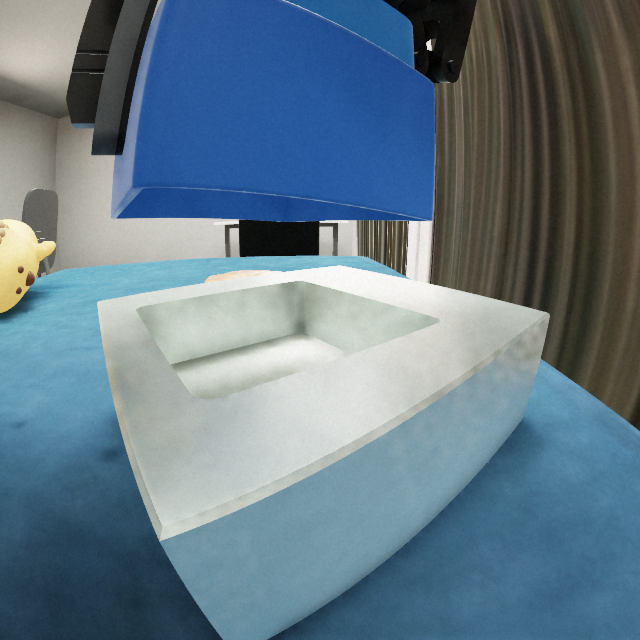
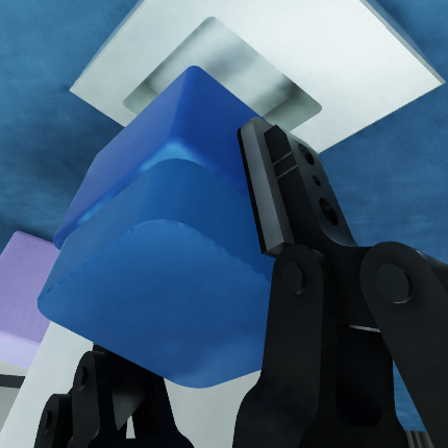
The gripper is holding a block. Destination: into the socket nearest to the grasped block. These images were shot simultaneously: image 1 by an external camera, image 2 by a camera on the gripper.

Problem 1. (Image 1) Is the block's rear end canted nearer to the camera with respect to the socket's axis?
no
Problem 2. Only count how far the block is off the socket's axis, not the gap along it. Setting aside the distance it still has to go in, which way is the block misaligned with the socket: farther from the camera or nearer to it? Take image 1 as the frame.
Nearer
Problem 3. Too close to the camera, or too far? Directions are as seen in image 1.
Too close.
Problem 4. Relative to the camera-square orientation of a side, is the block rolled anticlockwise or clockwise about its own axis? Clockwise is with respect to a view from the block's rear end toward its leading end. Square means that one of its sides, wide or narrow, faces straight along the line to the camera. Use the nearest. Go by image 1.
anticlockwise
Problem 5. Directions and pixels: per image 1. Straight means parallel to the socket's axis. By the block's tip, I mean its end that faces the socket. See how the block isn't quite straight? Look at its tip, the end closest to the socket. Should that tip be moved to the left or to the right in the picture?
Right
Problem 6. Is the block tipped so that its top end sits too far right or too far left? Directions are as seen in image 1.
right
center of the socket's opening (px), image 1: (273, 313)
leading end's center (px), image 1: (250, 211)
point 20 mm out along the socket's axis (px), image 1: (271, 240)
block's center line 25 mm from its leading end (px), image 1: (256, 118)
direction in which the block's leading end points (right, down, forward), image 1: [-0.05, 0.97, 0.23]
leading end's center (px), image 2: (202, 161)
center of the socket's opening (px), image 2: (218, 106)
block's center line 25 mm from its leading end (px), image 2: (194, 218)
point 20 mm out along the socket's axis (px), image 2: (213, 138)
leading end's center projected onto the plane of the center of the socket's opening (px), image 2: (209, 113)
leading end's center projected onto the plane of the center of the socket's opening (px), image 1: (253, 317)
